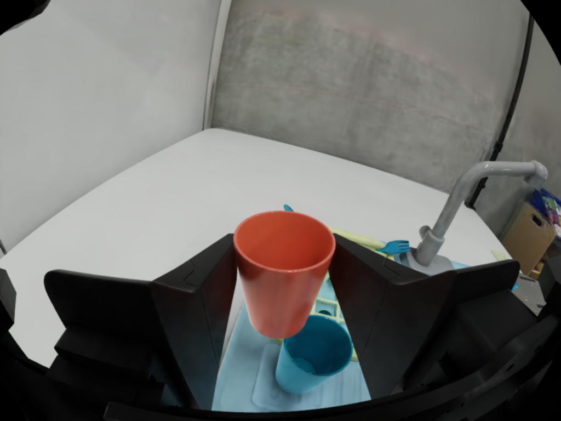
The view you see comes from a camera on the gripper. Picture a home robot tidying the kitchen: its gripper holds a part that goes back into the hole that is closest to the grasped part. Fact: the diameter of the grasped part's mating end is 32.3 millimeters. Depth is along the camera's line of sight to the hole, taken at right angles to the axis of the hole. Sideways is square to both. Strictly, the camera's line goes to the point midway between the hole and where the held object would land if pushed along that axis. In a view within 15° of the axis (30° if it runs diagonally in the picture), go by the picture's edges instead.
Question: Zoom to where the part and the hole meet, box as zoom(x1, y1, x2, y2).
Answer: zoom(150, 160, 400, 410)
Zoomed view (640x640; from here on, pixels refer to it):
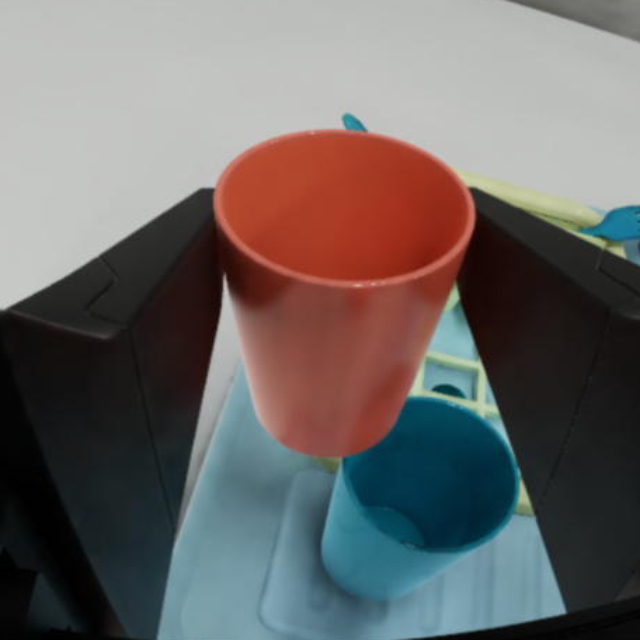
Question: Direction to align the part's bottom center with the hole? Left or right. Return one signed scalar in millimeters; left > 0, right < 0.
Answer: -27.6
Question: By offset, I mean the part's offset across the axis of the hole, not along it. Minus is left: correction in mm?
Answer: 27.6 mm
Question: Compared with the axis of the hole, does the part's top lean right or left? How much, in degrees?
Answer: left, 7.6 deg
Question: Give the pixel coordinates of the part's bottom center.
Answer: (326, 398)
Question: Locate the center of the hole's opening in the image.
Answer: (434, 469)
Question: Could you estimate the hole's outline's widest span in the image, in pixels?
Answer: 171 px
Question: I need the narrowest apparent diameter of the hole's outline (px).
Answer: 141 px
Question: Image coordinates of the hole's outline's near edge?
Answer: (403, 540)
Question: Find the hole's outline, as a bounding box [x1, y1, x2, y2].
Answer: [349, 399, 515, 547]
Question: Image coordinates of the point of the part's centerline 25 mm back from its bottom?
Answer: (334, 318)
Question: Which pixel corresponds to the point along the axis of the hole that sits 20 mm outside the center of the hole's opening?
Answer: (465, 422)
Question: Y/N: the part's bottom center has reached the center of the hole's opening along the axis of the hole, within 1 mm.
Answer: no
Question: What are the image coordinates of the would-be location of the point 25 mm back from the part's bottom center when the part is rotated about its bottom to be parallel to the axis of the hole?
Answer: (352, 322)
